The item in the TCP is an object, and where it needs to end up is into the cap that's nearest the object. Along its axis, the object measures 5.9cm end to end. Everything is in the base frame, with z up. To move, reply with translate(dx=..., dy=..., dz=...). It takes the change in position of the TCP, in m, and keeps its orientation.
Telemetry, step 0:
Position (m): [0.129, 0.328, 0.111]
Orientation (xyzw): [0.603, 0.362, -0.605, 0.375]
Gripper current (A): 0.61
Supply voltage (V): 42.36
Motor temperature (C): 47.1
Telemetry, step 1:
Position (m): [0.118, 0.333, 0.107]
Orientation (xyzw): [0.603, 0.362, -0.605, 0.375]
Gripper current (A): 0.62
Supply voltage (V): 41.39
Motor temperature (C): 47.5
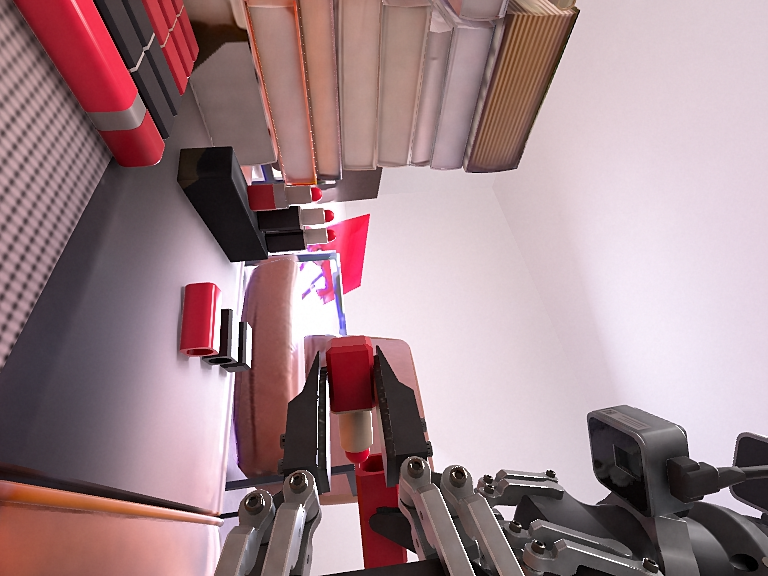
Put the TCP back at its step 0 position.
translate(dx=0.011, dy=-0.005, dz=0.004)
